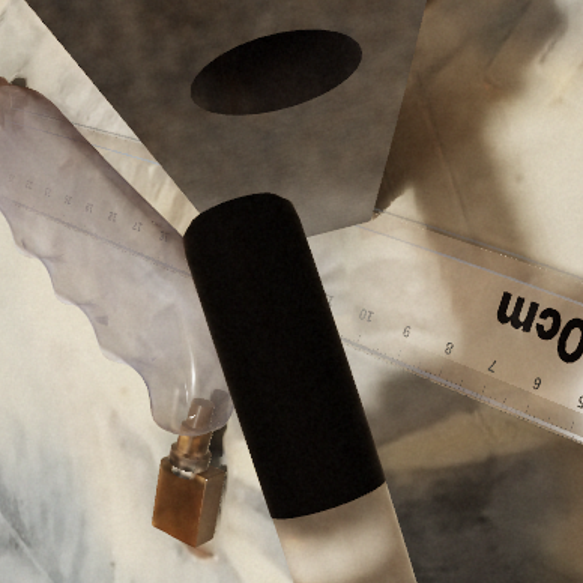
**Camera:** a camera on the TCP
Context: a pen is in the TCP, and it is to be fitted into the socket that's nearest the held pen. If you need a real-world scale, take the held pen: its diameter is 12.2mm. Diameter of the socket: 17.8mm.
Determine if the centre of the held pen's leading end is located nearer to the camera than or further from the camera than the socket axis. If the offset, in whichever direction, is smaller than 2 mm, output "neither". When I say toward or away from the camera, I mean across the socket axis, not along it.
Further

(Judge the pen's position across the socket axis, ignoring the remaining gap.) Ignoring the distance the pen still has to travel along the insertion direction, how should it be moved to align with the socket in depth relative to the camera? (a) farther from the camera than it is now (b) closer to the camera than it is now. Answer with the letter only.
b

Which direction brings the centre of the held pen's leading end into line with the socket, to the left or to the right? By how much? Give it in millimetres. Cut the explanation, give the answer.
7.7 mm right

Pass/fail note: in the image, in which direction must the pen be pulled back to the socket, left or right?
Right

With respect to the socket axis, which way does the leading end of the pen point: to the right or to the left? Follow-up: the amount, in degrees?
5° left

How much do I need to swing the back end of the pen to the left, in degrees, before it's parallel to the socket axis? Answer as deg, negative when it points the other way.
5

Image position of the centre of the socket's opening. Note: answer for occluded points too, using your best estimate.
(277, 76)

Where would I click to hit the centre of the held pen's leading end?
(234, 211)

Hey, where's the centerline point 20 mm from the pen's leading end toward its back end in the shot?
(296, 398)

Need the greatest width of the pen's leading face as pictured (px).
116

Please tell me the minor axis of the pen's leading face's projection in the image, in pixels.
30

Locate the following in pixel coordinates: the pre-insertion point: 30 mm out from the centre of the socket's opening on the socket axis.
(355, 369)

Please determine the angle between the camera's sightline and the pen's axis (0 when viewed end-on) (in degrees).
75

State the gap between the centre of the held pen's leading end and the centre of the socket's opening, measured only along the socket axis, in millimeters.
11.5

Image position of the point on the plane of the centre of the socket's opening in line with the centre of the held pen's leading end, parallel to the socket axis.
(209, 112)
